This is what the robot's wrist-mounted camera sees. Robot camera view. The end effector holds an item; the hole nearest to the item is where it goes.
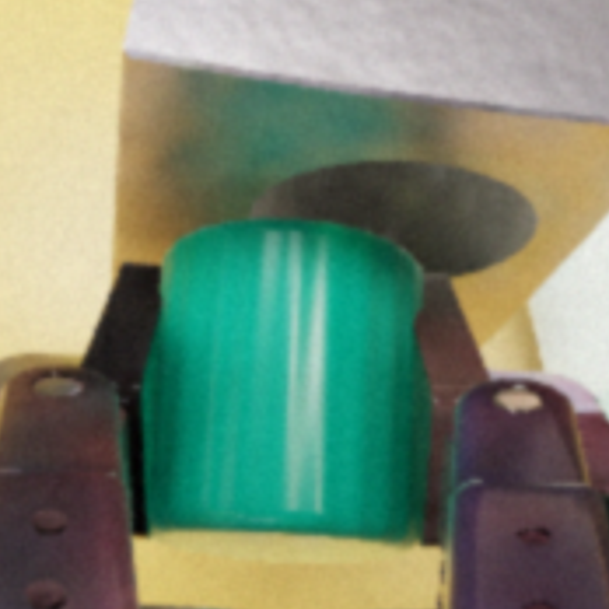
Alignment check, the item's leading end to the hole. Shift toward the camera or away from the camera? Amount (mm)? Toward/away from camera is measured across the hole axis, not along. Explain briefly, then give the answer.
Leading end at [293, 267], hole at [393, 229]
Gap along the axis ≈ 3.3 mm
Pushed straight in, it lands at [294, 245]
Its miss has a component of 20.6 px away from the camera
Scale that way ≈ 3.1 px/mm
Offset = 20.6 / 3.1 = 6.6 mm
So: toward, 6.6 mm
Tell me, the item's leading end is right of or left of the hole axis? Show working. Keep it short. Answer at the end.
Leading end at [293, 267], hole at [393, 229]
Gap along the axis ≈ 3.3 mm
Pushed straight in, it lands at [294, 245]
Its miss has a component of 98.2 px left
Scale that way ≈ 7.6 px/mm
Offset = 98.2 / 7.6 = 12.9 mm
So: left
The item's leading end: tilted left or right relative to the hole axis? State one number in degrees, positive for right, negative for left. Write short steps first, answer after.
Leading end at [293, 267]
30 mm back along its center line: [281, 485]
If it were straight, that would be at [278, 484]
The difference has a component of 2.8 px right
At about 8.29 px/mm, that's 2.8 / 8.29 = 0.3 mm
Its back end leans asin(0.3 / 30) = 1° that way, so its leading end points left
So: -1
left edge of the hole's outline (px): [249, 221]
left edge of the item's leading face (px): [164, 259]
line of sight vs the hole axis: 65 degrees
